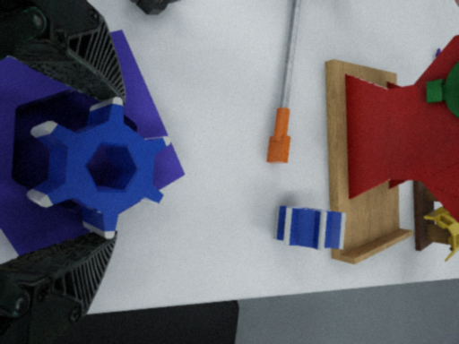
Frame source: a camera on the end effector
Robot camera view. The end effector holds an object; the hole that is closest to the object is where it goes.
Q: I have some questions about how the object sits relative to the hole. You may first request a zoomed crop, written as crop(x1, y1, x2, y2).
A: crop(0, 50, 250, 300)
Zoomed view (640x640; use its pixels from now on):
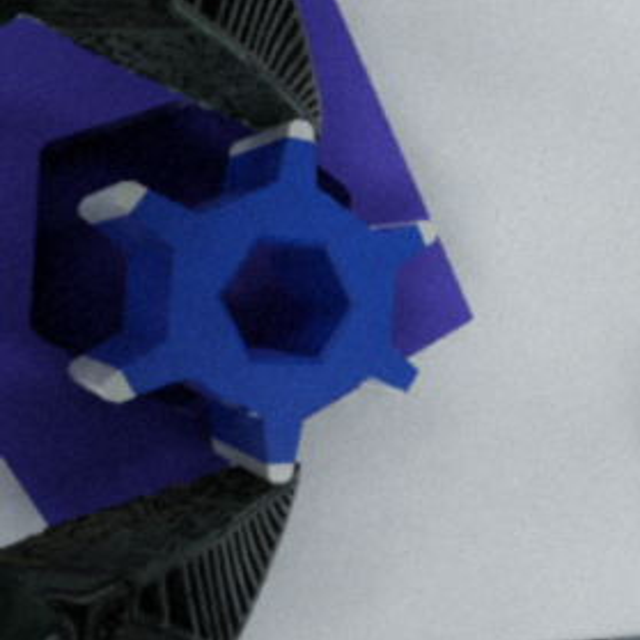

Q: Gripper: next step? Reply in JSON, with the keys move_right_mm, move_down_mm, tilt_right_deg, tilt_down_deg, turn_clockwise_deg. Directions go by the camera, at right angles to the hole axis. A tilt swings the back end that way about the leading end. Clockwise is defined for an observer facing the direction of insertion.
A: {"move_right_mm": -4.6, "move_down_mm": -10.2, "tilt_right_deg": -1, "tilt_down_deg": -1, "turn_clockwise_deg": 0}
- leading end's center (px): (232, 297)
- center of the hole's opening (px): (208, 253)
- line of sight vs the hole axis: 14 deg
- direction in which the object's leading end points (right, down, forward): [-0.65, -0.03, 0.76]
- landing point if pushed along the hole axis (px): (229, 297)
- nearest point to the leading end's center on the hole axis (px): (210, 253)
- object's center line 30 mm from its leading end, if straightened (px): (275, 299)
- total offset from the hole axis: 11.2 mm
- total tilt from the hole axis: 2 deg
